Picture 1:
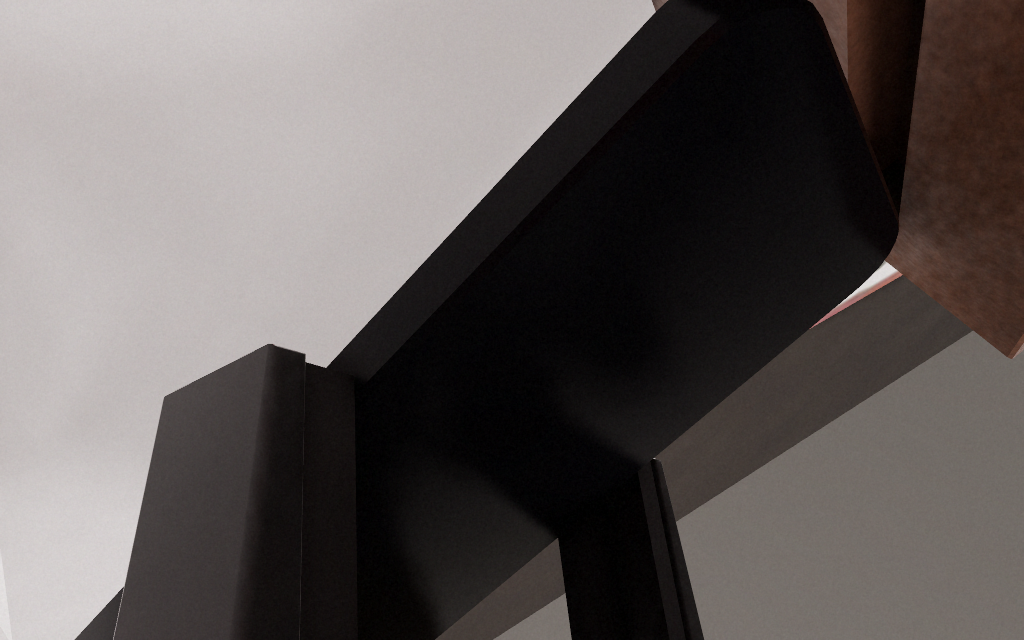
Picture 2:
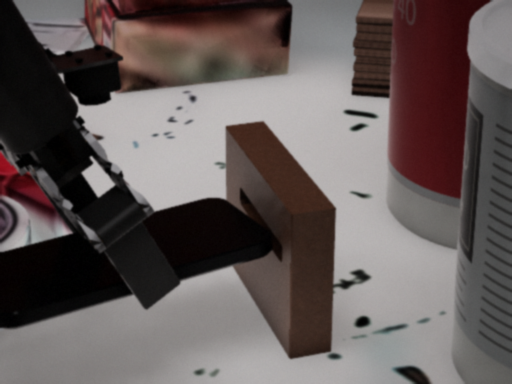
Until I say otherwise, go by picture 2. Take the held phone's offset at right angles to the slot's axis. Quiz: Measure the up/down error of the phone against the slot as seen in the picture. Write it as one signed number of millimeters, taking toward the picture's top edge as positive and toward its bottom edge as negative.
+1.8 mm
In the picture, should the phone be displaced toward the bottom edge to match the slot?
Yes
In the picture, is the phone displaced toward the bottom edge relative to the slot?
No
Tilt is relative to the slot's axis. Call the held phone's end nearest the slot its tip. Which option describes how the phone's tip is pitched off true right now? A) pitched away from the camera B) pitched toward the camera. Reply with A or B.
A
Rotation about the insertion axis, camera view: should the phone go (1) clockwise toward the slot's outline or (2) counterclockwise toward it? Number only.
1
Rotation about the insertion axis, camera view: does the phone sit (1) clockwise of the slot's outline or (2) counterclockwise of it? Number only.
2
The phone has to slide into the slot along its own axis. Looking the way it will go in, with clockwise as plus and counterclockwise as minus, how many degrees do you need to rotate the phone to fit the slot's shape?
+5°
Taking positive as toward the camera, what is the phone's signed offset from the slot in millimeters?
-0.9 mm
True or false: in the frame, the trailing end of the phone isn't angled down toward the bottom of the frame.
False
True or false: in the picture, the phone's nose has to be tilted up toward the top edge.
False
